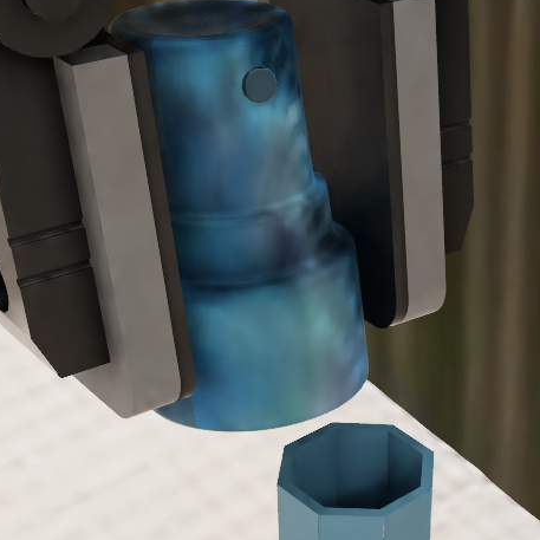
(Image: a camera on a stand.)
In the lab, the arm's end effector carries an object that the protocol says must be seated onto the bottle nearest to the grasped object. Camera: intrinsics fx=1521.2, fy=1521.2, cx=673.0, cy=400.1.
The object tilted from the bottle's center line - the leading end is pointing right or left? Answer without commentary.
Right

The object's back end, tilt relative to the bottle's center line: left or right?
Left

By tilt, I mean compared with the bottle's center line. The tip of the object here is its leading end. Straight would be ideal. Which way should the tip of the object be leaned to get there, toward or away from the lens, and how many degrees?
Away from the lens, 7°

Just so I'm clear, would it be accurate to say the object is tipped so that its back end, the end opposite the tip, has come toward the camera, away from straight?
No
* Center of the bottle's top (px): [356, 466]
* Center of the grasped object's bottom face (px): [257, 382]
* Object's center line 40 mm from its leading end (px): [214, 32]
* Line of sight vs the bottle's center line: 52°
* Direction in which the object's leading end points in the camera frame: [-0.03, 0.87, 0.49]
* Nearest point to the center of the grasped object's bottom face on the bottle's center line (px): [355, 385]
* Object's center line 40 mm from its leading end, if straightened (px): [237, 47]
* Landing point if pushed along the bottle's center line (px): [262, 464]
